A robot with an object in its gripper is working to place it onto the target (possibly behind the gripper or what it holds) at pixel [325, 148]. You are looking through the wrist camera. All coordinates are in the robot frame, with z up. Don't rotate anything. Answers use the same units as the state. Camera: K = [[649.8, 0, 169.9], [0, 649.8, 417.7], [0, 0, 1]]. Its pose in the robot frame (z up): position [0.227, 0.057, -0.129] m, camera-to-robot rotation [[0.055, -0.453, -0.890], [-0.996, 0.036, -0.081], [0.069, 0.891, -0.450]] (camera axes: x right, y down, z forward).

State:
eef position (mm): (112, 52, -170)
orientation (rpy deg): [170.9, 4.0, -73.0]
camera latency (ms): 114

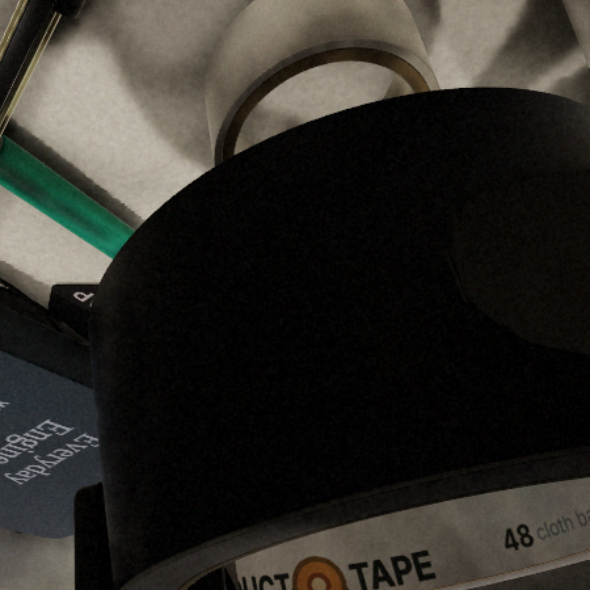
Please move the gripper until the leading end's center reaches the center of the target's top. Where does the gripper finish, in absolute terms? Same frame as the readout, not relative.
(114, 49, -210)
